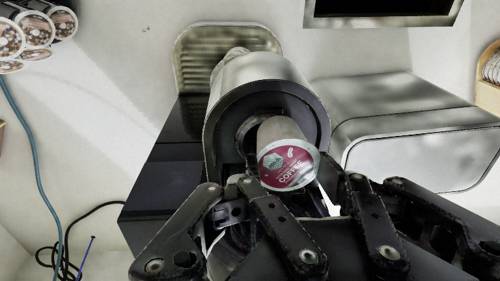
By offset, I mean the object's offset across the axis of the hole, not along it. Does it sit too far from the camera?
No.
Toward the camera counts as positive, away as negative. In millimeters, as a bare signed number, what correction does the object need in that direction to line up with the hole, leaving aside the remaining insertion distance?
-8.7
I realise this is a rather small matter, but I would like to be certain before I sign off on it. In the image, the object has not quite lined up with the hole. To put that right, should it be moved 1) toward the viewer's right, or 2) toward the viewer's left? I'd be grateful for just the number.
2
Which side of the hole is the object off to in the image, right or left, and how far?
Right, 11.0 mm
